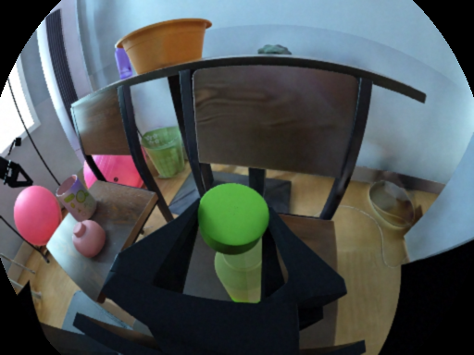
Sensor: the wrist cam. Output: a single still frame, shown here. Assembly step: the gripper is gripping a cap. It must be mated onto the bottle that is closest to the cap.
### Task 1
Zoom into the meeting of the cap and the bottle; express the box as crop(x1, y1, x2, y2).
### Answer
crop(190, 190, 310, 310)
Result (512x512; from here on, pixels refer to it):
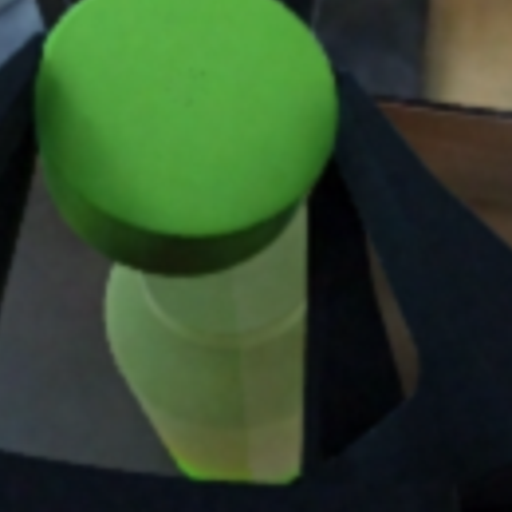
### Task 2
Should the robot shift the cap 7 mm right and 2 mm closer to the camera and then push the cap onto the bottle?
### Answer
No. Swing the cap's tail end 10° left and 8° farther from the camera, pivoting on its lower end. Then make that move, and push it straight on.
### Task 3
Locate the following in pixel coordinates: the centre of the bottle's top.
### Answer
(228, 247)
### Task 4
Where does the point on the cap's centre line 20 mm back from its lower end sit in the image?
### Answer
(187, 93)
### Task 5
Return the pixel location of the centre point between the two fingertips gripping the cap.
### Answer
(187, 78)
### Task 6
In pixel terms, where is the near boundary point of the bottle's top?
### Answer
(242, 334)
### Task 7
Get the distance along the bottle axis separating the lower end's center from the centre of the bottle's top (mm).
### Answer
40 mm
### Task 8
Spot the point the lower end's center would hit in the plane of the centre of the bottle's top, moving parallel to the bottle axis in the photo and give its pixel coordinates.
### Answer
(194, 243)
